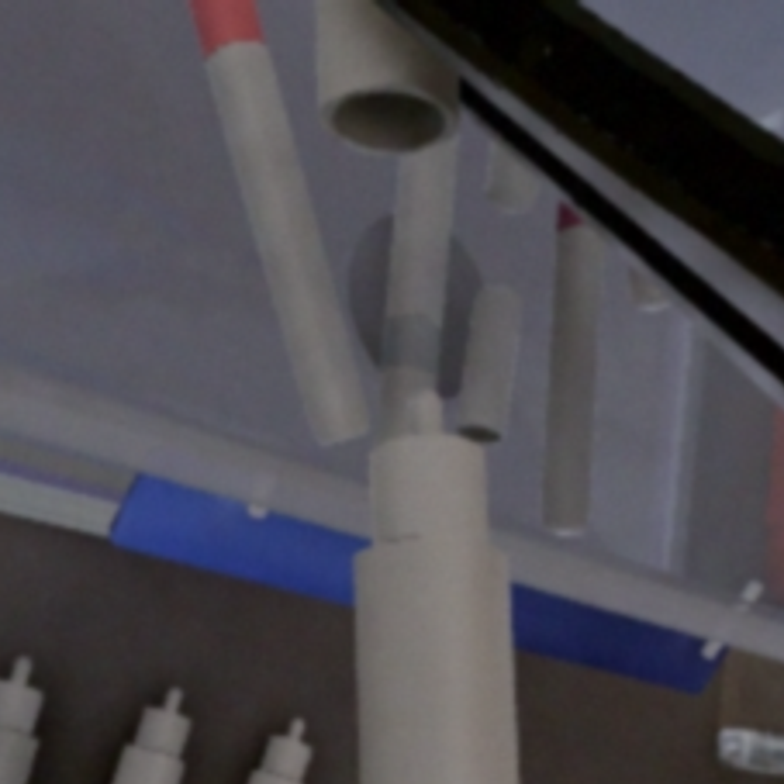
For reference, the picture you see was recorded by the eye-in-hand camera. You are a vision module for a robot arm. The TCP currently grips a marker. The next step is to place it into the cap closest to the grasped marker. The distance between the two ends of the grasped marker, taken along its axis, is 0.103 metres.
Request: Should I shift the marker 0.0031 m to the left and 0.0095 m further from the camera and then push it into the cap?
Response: Not yet. Swing the marker's tail end 10° further from the camera, pivoting on its leading end. Then make that move, and guide it straight in.
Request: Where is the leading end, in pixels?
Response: (424, 390)
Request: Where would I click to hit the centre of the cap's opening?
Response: (389, 122)
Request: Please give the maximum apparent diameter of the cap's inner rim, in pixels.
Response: 114 px
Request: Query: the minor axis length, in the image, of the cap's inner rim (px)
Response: 58 px
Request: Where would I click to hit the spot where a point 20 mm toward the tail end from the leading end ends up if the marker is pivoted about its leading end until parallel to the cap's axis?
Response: (426, 612)
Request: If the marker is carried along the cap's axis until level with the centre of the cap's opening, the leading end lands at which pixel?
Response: (422, 68)
